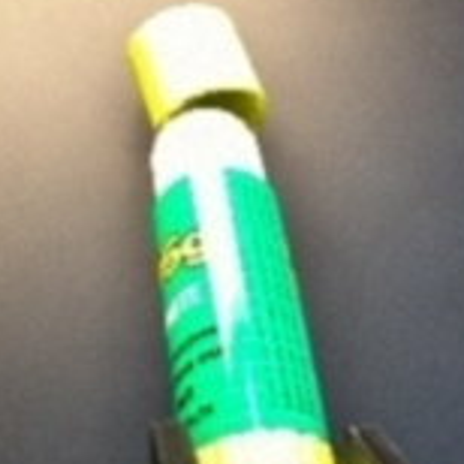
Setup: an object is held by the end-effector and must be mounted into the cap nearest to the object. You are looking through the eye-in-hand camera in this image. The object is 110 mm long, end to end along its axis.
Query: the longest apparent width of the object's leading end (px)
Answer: 97
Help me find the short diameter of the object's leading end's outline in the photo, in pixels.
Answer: 71
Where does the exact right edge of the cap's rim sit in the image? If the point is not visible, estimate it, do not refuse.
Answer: (263, 105)
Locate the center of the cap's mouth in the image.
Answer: (212, 123)
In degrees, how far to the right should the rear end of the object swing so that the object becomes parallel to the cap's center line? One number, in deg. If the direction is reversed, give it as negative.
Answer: 6
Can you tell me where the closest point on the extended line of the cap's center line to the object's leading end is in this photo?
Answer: (219, 140)
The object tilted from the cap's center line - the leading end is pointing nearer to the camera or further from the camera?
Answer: Further
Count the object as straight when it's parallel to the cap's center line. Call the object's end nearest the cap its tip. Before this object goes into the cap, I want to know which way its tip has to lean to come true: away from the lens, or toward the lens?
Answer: Toward the lens
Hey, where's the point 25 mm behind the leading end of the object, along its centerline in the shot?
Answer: (215, 213)
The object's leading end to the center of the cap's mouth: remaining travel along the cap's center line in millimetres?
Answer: 5.6 mm
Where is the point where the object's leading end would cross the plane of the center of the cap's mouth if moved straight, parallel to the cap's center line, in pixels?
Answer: (196, 127)
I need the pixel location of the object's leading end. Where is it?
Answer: (202, 144)
